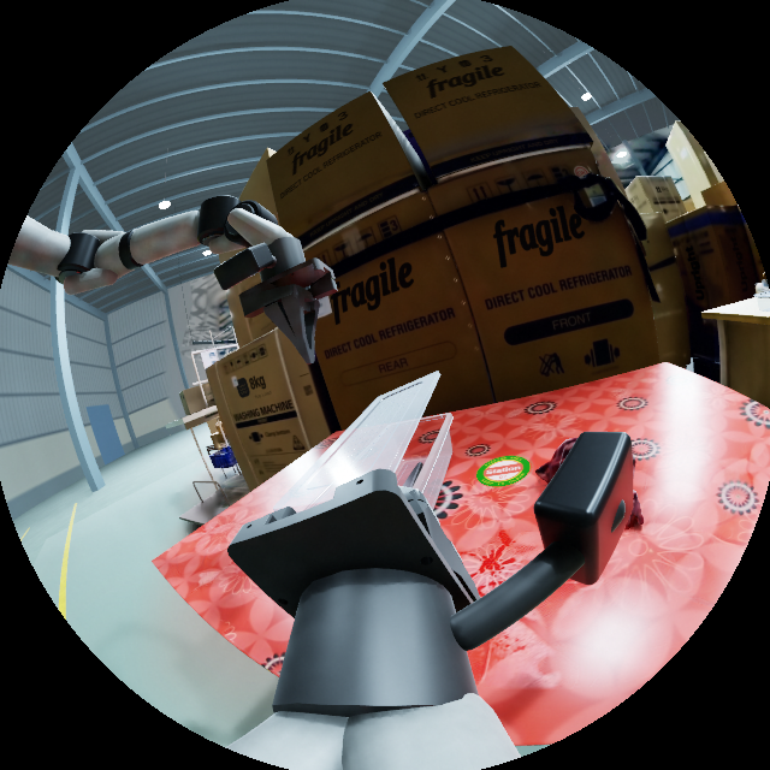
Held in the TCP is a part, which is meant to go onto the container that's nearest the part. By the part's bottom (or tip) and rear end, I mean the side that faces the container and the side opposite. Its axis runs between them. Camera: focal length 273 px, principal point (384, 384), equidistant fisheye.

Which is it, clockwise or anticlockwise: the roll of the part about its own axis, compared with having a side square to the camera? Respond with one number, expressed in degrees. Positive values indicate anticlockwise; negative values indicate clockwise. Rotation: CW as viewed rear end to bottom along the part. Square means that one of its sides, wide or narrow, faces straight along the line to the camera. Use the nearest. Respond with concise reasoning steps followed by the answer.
Across its bottom, its midline runs from (342, 441) to (424, 410)
Square to the camera, that would run from (335, 451) to (423, 402)
So it's rolled about 31° clockwise
Answer: -31
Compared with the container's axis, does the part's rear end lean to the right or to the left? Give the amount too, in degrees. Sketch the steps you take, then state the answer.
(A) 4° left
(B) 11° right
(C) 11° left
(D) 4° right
Bottom at (379, 427)
10 mm back along its center line: (375, 420)
If it were straight, that would be at (377, 419)
The difference has a component of 1.6 px to the left
At about 0.86 px/mm, that's 1.6 / 0.86 = 1.9 mm
Its rear end leans asin(1.9 / 10) = 11° that way, so its bottom points to the right
Answer: C
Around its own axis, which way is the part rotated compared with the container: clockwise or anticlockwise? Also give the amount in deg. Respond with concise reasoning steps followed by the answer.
Across its bottom, its midline runs from (342, 441) to (424, 410)
Matched to the container, that would run from (342, 440) to (424, 410)
So it's rolled about 1° anticlockwise
Answer: 1° anticlockwise
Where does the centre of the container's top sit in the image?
(390, 458)
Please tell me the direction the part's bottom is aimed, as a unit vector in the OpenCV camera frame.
[0.47, 0.87, 0.14]
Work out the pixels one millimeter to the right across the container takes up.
0.8
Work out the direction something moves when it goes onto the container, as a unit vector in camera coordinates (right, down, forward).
[0.30, 0.95, 0.13]
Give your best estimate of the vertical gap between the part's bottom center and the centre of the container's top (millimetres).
40.8
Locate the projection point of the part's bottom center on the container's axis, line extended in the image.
(380, 427)
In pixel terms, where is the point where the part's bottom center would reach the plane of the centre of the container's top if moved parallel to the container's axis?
(389, 458)
